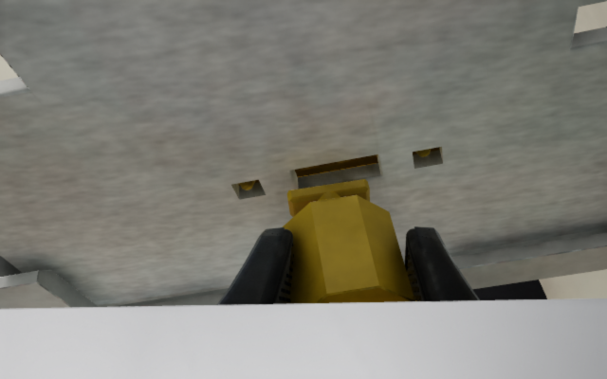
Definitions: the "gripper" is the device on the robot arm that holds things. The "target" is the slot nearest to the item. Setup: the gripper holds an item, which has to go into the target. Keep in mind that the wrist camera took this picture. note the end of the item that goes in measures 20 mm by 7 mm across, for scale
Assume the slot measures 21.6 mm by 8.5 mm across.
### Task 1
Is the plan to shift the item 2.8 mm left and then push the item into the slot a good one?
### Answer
Not yet. That move goes the wrong way. Swing the item's tail end 4 deg left and 9 deg to the far side, pivoting on its leading end. Turn it 8 deg counterclockwise, as seen from its tail end. Move the item 2.8 mm right. Then guide it straight in.

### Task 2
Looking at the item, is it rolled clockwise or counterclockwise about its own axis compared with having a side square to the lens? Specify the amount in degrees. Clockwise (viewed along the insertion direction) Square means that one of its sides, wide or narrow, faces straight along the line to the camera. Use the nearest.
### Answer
clockwise, 5 deg
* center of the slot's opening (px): (336, 174)
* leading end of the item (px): (327, 191)
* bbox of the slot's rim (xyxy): [291, 156, 380, 191]
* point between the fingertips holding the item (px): (348, 263)
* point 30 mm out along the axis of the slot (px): (349, 281)
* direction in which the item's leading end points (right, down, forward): [-0.12, -0.72, 0.69]
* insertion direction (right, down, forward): [-0.07, -0.82, 0.57]
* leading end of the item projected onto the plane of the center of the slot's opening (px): (325, 175)
